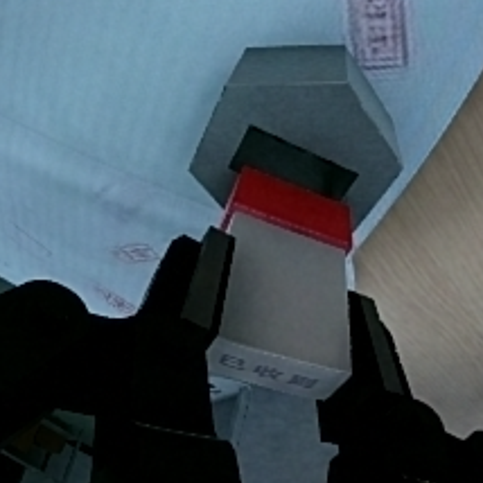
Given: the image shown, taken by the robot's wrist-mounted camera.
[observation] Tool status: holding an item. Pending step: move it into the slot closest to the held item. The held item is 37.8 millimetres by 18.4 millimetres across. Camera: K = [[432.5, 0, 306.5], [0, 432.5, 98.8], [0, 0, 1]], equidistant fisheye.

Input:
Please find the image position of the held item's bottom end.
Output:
(287, 206)
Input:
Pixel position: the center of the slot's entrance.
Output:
(292, 171)
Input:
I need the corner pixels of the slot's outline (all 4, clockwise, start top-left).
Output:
(250, 123), (359, 174), (331, 213), (227, 168)
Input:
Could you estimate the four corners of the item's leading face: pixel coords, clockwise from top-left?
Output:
(243, 164), (350, 205), (327, 244), (225, 206)
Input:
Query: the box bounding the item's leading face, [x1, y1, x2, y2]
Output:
[225, 164, 350, 244]
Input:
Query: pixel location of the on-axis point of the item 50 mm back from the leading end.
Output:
(273, 323)
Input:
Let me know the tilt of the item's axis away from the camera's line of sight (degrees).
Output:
36°
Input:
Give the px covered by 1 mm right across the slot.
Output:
3.1
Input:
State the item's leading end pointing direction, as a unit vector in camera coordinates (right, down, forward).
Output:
[0.03, -0.36, 0.93]
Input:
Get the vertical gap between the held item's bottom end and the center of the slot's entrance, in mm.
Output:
3.2 mm
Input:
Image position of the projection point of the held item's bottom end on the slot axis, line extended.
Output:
(292, 177)
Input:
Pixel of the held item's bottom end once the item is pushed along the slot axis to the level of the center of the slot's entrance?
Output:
(288, 200)
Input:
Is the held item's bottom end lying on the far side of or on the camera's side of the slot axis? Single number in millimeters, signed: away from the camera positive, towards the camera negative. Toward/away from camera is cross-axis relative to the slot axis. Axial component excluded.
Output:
12.3
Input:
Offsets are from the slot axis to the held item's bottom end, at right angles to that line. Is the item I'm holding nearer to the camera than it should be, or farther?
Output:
It's farther than it should be.
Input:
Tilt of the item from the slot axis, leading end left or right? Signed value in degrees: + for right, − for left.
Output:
-1
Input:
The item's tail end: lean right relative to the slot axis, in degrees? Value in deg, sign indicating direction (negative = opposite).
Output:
1
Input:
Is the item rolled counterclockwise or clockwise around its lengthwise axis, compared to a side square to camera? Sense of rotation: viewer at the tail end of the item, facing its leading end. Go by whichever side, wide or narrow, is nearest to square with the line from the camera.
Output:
Clockwise
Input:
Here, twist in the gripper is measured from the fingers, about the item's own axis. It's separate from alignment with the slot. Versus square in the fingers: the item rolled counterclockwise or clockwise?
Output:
Counterclockwise
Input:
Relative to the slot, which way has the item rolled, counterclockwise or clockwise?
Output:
Counterclockwise
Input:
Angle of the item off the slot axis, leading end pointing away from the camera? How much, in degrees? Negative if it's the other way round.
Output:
5
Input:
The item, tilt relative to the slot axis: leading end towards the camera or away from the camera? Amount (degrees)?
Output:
Away, 5°
